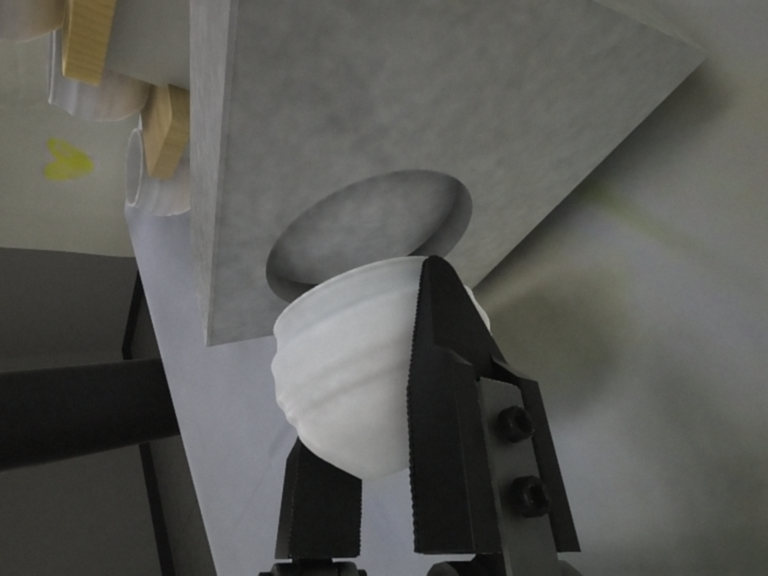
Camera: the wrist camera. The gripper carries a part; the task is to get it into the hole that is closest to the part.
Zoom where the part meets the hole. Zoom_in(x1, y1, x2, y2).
zoom_in(120, 50, 580, 510)
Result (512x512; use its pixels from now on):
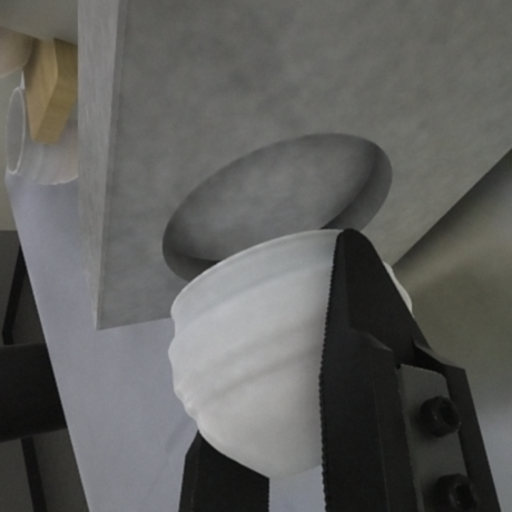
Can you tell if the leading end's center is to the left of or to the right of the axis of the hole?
left
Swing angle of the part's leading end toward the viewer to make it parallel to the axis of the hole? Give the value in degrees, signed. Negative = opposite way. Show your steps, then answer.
Leading end at (271, 282)
30 mm back along its center line: (312, 391)
If it were straight, that would be at (314, 389)
The difference has a component of 1.3 px away from the viewer
At about 0.68 px/mm, that's 1.3 / 0.68 = 1.9 mm
Its rear end leans asin(1.9 / 30) = 4° that way, so its leading end points toward the viewer
Answer: -4
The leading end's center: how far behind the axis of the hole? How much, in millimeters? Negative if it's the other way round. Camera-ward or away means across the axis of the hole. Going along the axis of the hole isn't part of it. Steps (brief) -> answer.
Leading end at (271, 282), hole at (283, 225)
Gap along the axis ≈ 11.1 mm
Pushed straight in, it lands at (257, 249)
Its miss has a component of 11.9 px away from the viewer
Scale that way ≈ 1.81 px/mm
Offset = 11.9 / 1.81 = 6.6 mm
Answer: +6.6
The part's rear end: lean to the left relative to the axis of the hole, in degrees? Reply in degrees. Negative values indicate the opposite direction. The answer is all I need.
+1
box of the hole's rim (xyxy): [162, 132, 392, 287]
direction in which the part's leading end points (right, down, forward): [-0.36, -0.86, 0.36]
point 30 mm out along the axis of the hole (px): (328, 325)
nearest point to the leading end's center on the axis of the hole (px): (298, 259)
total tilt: 4 deg
